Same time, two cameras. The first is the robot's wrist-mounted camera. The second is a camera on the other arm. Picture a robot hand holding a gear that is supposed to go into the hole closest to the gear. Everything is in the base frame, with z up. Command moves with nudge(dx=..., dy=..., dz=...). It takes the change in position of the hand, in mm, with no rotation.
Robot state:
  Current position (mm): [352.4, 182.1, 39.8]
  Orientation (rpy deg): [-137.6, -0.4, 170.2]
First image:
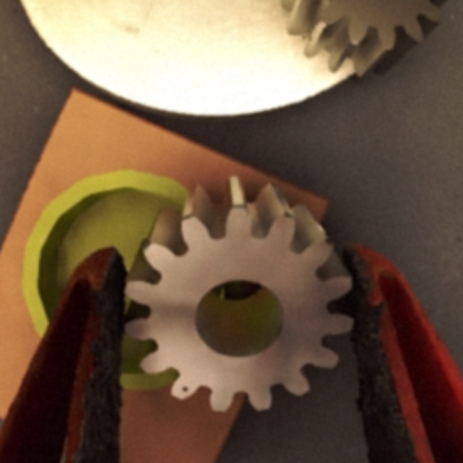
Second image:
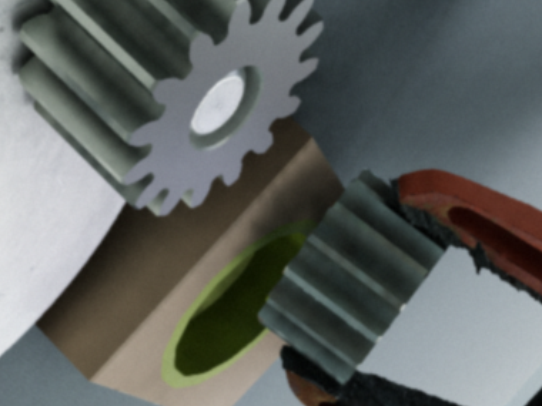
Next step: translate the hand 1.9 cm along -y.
nudge(dx=0.0, dy=-19.0, dz=0.0)
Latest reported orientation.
[-137.6, -0.4, 170.2]
